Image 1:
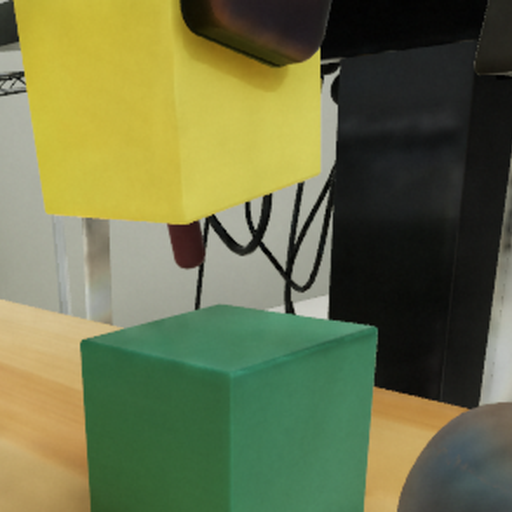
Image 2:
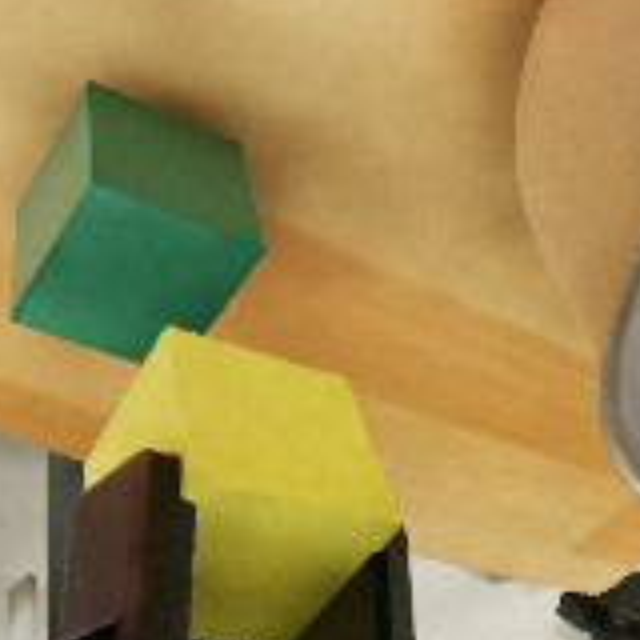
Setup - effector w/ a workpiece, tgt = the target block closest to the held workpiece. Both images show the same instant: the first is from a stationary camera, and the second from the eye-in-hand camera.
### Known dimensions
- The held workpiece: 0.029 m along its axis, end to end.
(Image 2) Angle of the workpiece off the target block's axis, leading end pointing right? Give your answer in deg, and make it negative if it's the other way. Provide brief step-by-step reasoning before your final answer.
Leading end at [213, 424]
20 mm back along its center line: [235, 525]
If it were straight, that would be at [229, 536]
The difference has a component of 6.2 px right
At about 7.7 px/mm, that's 6.2 / 7.7 = 0.8 mm
Its back end leans asin(0.8 / 20) = 2° that way, so its leading end points left
Final answer: -2

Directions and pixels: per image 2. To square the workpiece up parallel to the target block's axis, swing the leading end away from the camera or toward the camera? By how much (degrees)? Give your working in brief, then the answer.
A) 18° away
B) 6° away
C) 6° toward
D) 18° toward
If it were straight, the workpiece would be seen about 50° from end-on
It's seen about 44° from end-on
Its back end leans 50 - 44 = 6° toward the camera, so its leading end points away from the camera
Final answer: C

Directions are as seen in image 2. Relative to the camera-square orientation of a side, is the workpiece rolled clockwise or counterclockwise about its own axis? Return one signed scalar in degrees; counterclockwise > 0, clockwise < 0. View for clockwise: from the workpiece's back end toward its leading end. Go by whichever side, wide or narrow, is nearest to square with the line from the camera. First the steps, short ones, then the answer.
Across its leading end, its midline runs from [121, 398] to [298, 446]
Square to the camera, that would run from [115, 443] to [311, 402]
So it's rolled about 36° clockwise
Final answer: -36

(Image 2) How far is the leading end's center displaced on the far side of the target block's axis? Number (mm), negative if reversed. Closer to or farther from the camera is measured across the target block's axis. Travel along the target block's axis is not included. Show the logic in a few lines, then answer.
Image 2: leading end at [213, 424], target block at [136, 288]
Image 1: leading end at [179, 196], target block at [224, 332]
Let g be the gap along the axis, d the offset away from image 2's camera, and s the offset to the right in image 2
s ≈ 8.8 mm
In image 2 it looks 20.7 mm out along the axis: 0.67 g + 0.74 d - 0.03 s = 20.7
In image 1 it looks 20.1 mm out along the axis: 0.97 g + 0.23 d + 0.04 s = 20.1
Solving: g = 17.4 mm, d = 12.6 mm
Final answer: 12.6

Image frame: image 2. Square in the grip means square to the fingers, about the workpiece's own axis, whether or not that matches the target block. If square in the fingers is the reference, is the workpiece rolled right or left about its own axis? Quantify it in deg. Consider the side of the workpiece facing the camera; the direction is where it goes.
Left, 2°

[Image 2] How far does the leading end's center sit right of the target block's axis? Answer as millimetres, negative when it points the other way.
8.8
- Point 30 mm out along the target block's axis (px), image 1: [225, 96]
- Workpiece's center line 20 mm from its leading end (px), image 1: [167, 44]
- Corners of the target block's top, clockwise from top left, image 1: [75, 339], [219, 302], [382, 325], [230, 374]
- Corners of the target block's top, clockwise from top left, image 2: [90, 181], [272, 250], [175, 377], [6, 322]
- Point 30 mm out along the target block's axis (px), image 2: [149, 443]
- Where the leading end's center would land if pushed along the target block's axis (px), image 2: [201, 341]
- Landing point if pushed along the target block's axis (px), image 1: [181, 312]
